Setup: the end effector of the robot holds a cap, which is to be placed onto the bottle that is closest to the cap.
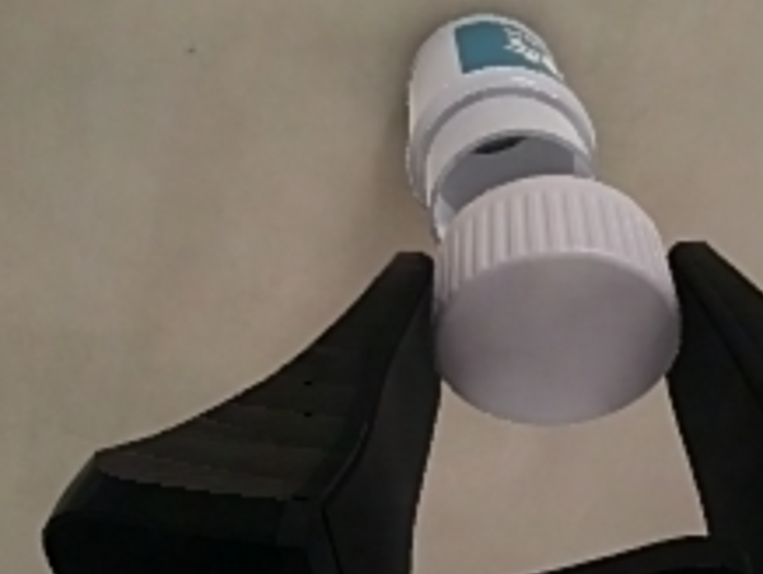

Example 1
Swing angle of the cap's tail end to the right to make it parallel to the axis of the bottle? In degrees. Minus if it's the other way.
+7

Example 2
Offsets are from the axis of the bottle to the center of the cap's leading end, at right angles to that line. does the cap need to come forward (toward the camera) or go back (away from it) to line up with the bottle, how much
forward, 3.2 mm

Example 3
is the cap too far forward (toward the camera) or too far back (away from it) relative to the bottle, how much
too far back, 3.2 mm

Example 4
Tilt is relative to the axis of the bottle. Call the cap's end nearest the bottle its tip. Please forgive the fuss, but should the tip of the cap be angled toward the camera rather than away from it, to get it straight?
No
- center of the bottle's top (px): (517, 211)
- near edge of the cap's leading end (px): (520, 177)
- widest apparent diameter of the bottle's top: 179 px
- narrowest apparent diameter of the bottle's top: 156 px
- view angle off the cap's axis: 39 degrees
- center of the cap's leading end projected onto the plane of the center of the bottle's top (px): (534, 223)
